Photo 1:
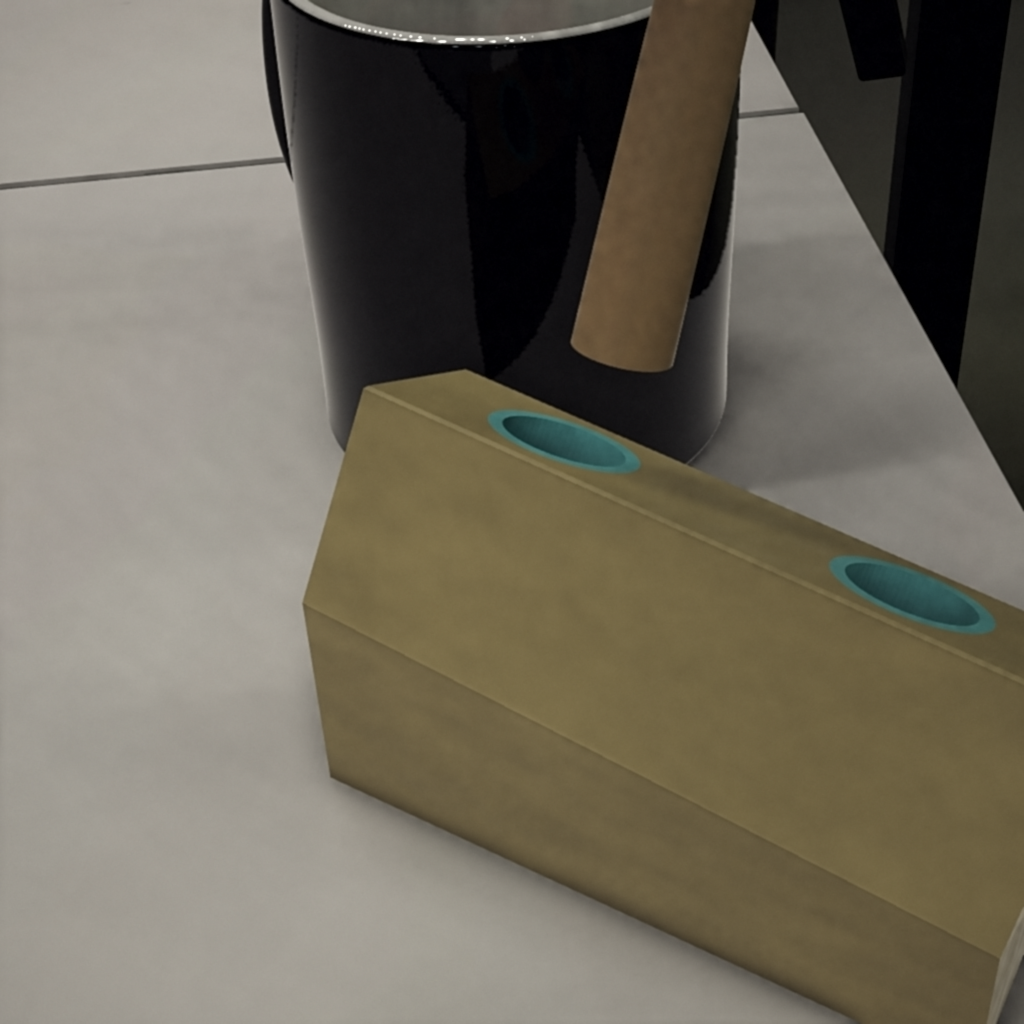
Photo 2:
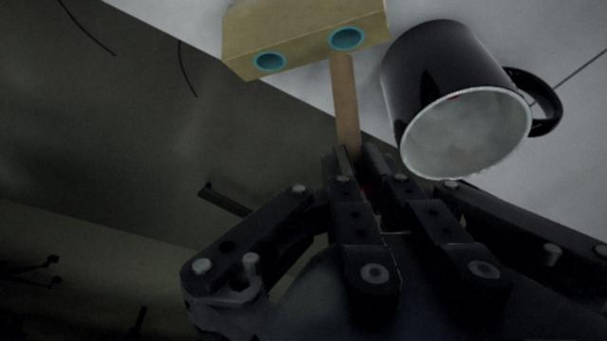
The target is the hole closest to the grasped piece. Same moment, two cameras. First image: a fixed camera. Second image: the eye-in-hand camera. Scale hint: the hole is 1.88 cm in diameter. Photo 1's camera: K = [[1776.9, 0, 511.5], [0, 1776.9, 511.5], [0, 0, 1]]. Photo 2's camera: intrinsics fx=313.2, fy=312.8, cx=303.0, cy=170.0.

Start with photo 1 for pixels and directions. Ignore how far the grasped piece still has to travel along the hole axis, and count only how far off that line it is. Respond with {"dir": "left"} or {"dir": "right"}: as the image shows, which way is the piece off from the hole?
{"dir": "right"}

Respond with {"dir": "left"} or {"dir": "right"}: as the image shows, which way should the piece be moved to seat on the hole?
{"dir": "left"}

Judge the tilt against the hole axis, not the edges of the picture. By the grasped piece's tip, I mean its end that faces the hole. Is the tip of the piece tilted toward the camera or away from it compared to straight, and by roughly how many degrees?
Away from the camera, 6°

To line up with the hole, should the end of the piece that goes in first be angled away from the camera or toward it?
toward

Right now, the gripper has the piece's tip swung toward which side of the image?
Right

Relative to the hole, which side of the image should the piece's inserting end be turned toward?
Left

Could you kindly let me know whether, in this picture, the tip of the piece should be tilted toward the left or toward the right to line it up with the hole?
The tip should be tilted toward the left.

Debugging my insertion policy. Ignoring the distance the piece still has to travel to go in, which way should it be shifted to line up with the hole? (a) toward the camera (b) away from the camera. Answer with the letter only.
b
